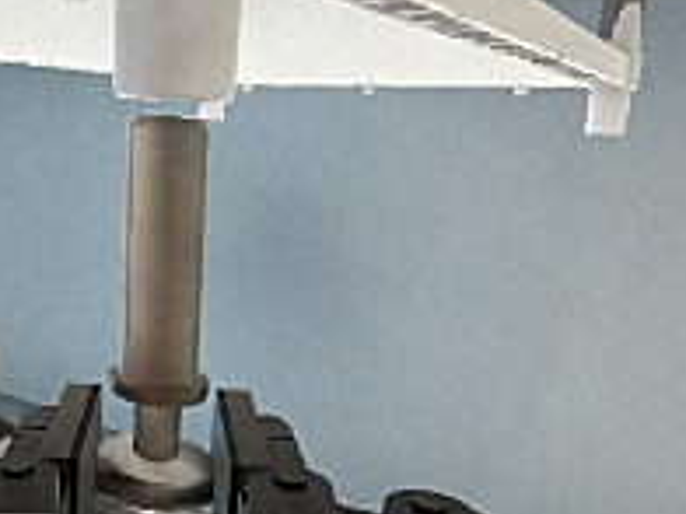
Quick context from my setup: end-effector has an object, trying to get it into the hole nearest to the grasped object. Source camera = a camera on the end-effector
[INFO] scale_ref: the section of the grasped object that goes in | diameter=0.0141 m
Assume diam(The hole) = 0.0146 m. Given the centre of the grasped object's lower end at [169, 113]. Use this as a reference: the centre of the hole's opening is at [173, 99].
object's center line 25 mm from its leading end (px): [158, 257]
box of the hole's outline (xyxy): [128, 96, 219, 101]
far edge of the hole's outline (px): [173, 100]
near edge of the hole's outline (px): [174, 97]
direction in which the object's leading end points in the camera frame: [0.07, -0.95, -0.31]
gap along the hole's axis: 2.2 mm
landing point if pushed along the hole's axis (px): [169, 99]
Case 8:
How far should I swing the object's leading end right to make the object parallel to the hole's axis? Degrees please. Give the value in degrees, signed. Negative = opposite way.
-2
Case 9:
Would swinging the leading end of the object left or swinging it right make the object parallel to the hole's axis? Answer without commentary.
left
